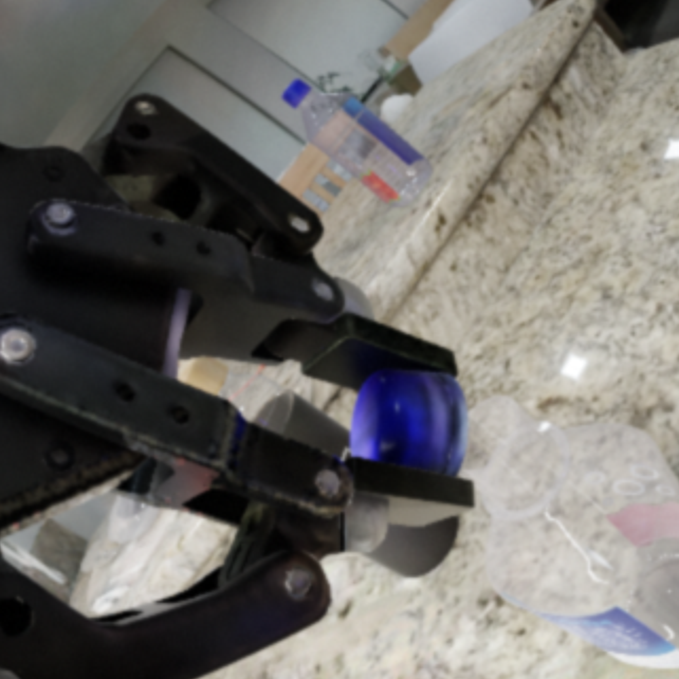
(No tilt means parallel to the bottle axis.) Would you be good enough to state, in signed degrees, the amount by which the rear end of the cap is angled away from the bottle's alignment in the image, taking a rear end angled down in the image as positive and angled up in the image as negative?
+29.1°

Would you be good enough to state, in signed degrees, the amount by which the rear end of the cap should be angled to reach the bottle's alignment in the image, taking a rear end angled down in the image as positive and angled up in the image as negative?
-29.1°

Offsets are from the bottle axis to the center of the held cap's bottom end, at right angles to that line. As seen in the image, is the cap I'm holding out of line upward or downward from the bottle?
downward
